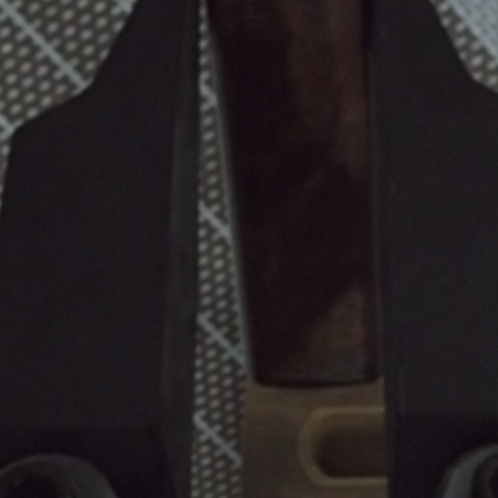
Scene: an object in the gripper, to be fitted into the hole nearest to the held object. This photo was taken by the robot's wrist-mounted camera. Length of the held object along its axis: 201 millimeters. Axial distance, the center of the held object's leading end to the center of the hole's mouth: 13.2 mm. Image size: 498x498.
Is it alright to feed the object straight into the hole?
No. Move the object 8.1 mm right and 1.2 mm to the near side. Then guide it straight in.
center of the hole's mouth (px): (384, 444)
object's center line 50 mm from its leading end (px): (294, 19)
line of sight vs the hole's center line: 40°
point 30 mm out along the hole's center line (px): (382, 270)
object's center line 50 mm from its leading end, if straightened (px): (298, 17)
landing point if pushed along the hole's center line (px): (321, 438)
